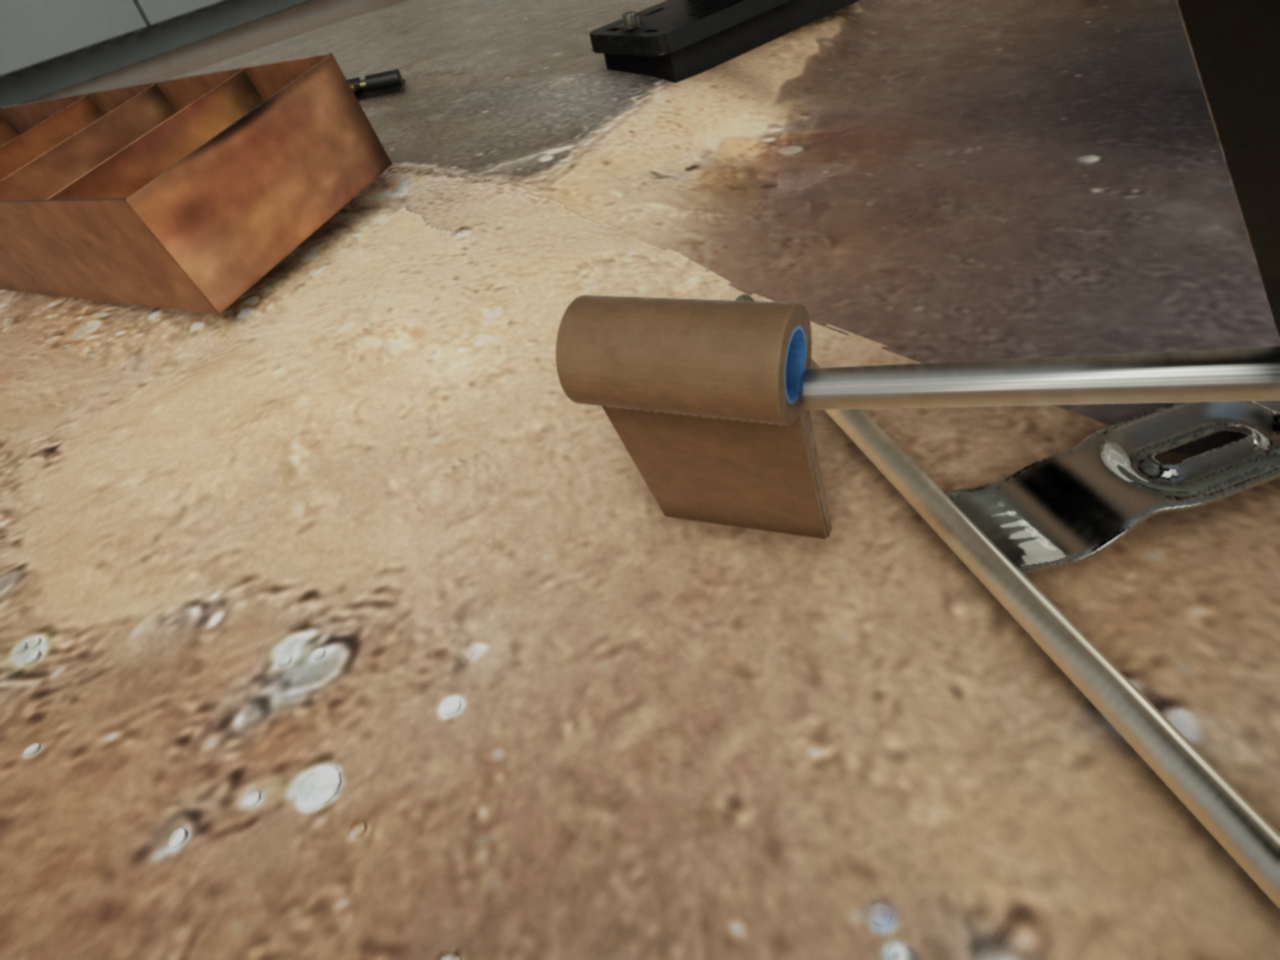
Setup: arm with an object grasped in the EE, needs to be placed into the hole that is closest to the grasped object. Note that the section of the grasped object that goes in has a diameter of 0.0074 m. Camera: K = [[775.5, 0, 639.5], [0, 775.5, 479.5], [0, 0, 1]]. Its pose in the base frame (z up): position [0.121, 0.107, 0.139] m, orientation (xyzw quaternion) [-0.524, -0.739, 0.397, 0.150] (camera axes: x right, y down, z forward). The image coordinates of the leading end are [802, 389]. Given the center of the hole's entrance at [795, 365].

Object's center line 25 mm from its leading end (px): [948, 384]
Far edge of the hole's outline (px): [804, 366]
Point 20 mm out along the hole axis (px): [910, 373]
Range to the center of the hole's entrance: 14.5 cm
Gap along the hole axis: 2 mm
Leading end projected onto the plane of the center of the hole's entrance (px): [793, 388]
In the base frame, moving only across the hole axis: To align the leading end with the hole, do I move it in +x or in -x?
-x
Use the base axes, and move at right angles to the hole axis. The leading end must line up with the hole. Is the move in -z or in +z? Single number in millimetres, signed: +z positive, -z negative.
3
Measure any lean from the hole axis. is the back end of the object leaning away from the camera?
no
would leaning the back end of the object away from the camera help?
yes
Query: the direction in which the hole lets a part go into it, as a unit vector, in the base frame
[0.01, -1.00, 0.00]
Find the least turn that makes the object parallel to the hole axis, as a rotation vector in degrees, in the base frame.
[-8, 0, 0]
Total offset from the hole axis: 4 mm
